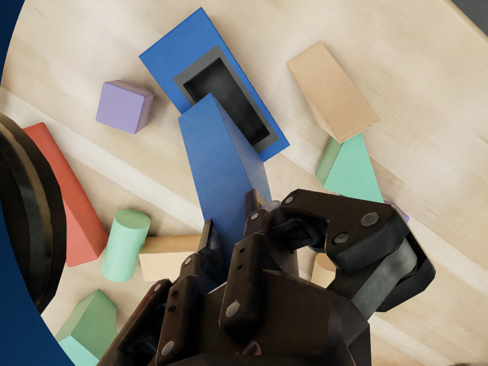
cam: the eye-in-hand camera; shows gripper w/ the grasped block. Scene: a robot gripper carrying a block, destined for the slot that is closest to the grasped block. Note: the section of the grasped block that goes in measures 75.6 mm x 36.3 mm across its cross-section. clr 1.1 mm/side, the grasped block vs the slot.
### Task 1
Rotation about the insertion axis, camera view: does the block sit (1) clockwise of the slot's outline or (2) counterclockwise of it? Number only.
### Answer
2
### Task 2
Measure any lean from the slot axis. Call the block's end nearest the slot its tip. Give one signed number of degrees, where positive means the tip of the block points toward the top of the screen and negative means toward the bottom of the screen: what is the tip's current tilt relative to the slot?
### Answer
3
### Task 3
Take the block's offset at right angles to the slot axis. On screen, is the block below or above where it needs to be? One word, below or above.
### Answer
below
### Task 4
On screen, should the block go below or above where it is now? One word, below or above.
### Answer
above
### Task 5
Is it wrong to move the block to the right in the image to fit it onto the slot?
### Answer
No
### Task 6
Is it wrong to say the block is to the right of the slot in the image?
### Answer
Yes
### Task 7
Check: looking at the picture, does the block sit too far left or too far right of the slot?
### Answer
Too far left
